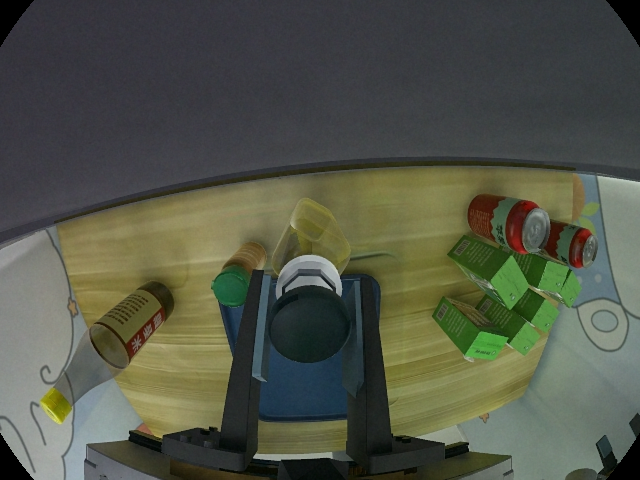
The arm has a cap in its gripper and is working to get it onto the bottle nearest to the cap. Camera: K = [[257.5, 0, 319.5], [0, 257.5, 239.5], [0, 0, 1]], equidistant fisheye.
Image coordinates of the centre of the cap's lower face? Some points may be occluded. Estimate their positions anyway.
[309, 321]

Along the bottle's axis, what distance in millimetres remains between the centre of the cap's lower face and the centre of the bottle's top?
20.5 mm

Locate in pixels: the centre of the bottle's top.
[308, 298]

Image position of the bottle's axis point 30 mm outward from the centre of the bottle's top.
[308, 335]

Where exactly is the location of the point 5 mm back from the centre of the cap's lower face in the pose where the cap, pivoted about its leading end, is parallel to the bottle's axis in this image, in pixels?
[309, 328]

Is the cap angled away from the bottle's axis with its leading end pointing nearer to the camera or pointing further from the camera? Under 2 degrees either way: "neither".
further

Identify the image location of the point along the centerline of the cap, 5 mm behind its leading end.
[309, 327]

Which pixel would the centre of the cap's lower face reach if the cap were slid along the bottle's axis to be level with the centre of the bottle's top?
[309, 298]
